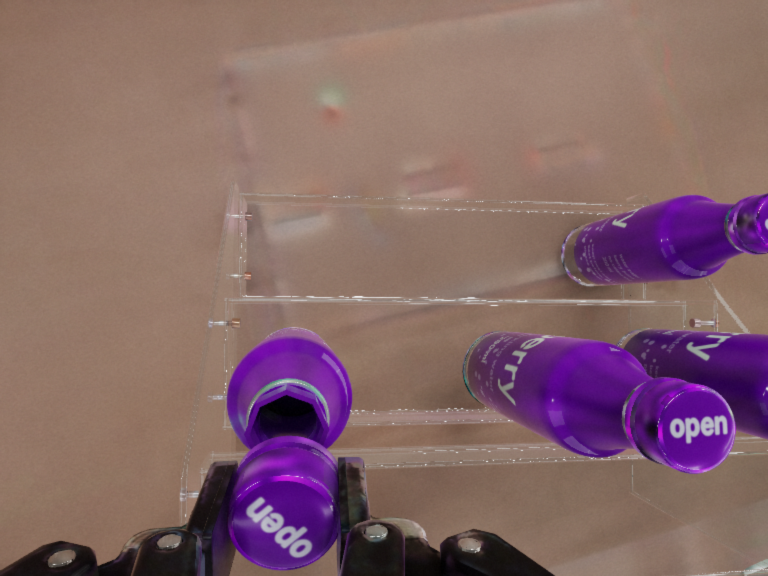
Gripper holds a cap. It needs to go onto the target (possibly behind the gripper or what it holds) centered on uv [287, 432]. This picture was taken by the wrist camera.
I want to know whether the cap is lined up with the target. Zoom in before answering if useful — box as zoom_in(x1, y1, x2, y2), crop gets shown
zoom_in(190, 326, 440, 576)
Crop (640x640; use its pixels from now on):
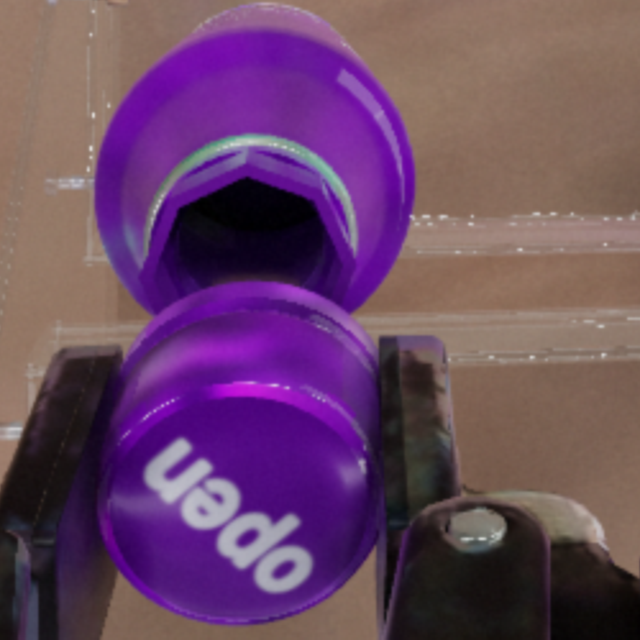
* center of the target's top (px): (249, 271)
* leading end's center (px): (253, 405)
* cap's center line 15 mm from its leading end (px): (242, 494)
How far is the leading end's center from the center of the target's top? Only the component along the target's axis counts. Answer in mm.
Can't tell exactly when looking along the axis: about 0 to 15 mm. A side view would settle it.
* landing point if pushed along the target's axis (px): (254, 381)
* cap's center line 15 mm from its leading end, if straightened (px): (250, 451)
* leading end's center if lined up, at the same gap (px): (247, 289)
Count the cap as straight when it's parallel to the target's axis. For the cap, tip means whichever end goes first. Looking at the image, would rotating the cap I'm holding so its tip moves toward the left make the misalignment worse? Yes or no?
No
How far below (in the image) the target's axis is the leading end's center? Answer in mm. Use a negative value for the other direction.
12.2
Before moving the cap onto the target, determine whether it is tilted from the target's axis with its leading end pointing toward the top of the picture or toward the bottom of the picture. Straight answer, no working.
up
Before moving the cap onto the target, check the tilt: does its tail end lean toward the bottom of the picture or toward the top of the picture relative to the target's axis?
down
